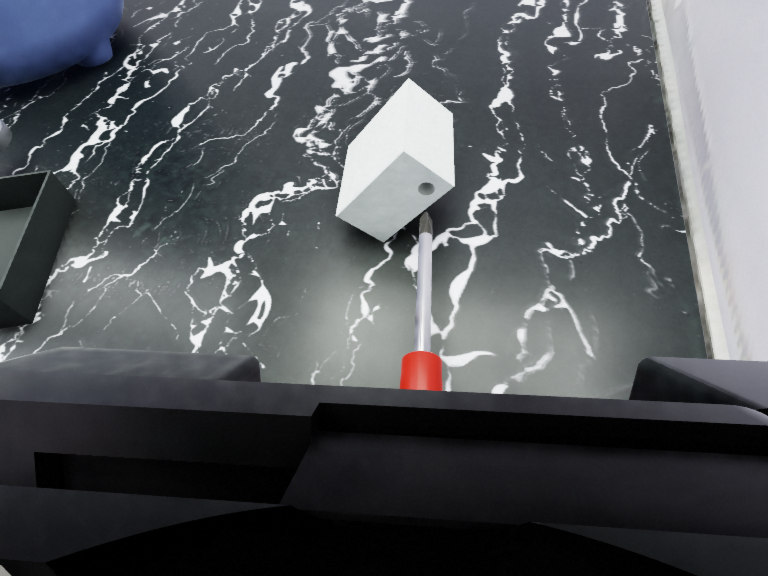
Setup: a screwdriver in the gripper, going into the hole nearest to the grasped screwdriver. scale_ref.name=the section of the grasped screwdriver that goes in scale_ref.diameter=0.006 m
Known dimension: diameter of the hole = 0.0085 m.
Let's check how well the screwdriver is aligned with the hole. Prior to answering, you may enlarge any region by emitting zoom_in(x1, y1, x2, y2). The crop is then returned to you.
zoom_in(380, 140, 490, 250)
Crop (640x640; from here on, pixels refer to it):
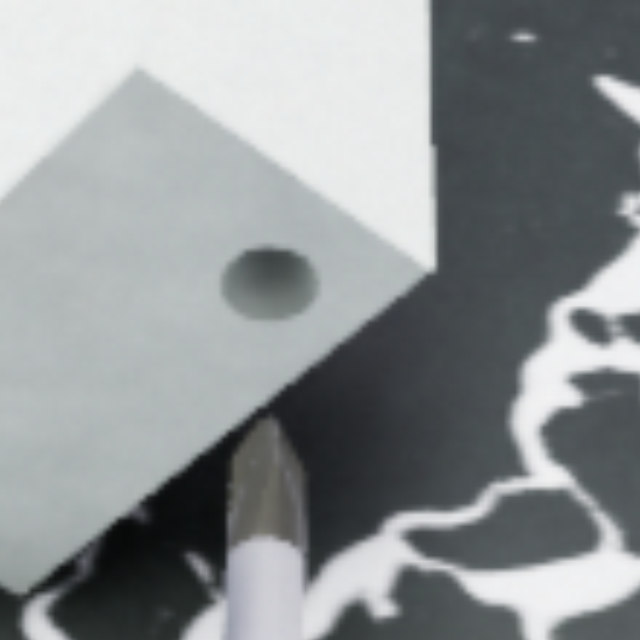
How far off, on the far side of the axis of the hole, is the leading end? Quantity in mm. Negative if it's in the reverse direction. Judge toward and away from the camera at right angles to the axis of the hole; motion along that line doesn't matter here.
-2.6
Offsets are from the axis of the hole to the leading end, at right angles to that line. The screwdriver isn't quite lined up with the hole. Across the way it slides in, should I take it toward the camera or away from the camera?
away
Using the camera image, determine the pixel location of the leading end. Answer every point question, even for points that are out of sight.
(269, 421)
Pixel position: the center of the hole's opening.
(269, 284)
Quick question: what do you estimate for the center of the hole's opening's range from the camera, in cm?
22.7 cm
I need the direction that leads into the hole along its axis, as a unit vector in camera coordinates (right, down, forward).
[0.07, -0.82, 0.57]
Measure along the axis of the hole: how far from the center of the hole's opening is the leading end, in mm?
18.7 mm
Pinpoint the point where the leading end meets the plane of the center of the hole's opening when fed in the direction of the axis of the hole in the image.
(273, 261)
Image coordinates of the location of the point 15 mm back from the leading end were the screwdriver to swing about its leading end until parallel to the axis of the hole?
(266, 562)
